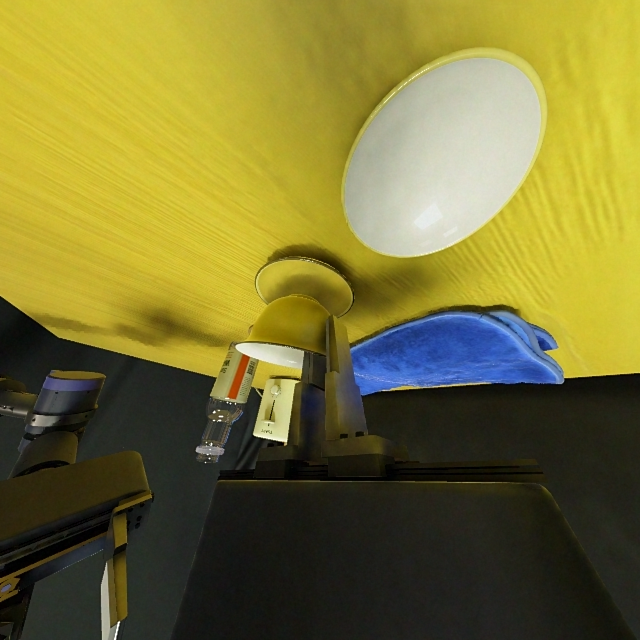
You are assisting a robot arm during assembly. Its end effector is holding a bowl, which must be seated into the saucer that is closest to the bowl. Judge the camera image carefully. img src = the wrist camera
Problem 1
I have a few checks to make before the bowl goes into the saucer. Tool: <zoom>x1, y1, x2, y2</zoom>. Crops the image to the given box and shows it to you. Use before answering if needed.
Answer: <zoom>180, 220, 380, 420</zoom>
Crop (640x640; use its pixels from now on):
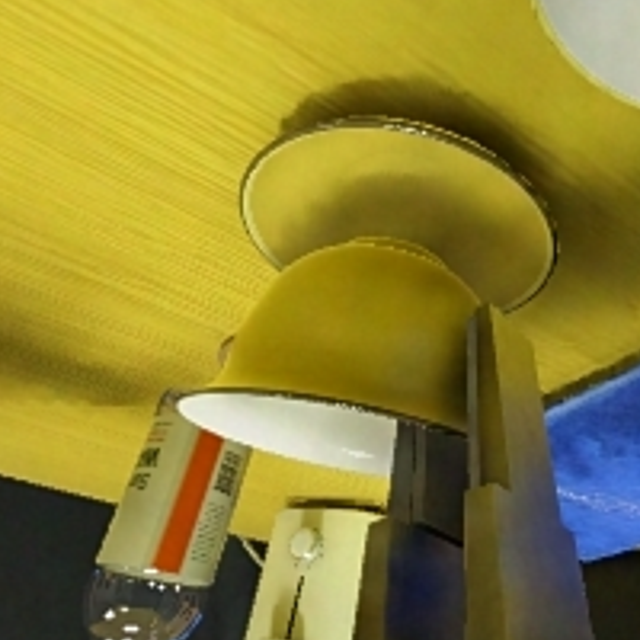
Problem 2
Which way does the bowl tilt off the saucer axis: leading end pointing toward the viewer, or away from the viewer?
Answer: Toward
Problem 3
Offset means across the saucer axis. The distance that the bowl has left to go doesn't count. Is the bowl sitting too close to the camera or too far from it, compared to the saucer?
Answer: Too far
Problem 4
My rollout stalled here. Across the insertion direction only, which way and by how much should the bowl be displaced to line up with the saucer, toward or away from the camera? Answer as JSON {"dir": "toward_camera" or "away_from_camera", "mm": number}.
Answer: {"dir": "toward_camera", "mm": 4}
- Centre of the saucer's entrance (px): (397, 247)
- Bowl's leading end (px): (394, 266)
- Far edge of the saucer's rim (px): (381, 319)
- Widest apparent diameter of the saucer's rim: 309 px
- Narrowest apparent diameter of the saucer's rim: 185 px
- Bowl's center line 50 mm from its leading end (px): (355, 427)
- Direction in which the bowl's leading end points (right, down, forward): [0.17, -0.91, 0.39]
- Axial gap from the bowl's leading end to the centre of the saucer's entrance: 4 mm
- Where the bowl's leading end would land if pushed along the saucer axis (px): (396, 254)
